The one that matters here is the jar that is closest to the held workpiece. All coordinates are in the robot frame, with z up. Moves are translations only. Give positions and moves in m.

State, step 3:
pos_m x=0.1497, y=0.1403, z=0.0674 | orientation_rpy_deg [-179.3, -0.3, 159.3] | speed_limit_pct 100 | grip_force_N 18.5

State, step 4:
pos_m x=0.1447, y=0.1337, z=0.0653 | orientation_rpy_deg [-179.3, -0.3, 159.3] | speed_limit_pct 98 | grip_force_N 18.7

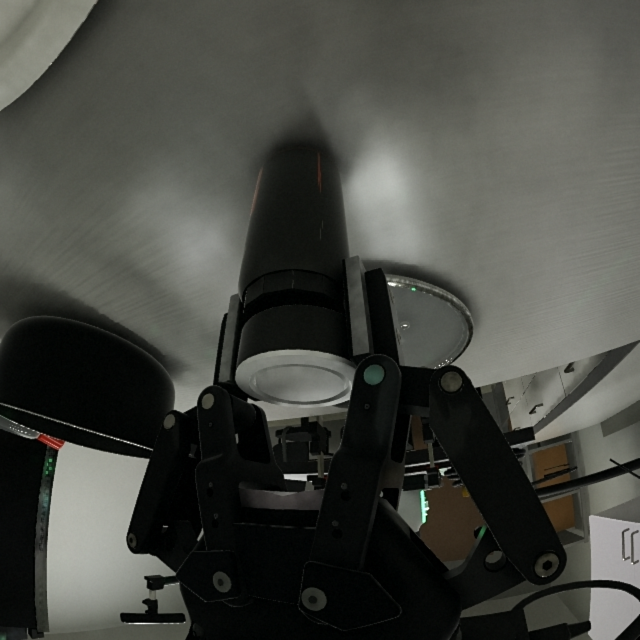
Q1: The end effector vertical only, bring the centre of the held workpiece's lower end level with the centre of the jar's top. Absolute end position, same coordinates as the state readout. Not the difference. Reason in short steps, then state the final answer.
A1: Now at x=0.1447, y=0.1337, z=0.0653
Move by x=0.0000, y=0.0000, z=-0.0053
x: 0.1447 + 0.0000 = 0.1447
y: 0.1337 + 0.0000 = 0.1337
z: 0.0653 - 0.0053 = 0.0600
=> x=0.1447, y=0.1337, z=0.0600
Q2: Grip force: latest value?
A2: 18.7 N
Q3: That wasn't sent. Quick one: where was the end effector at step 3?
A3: x=0.1497, y=0.1403, z=0.0674
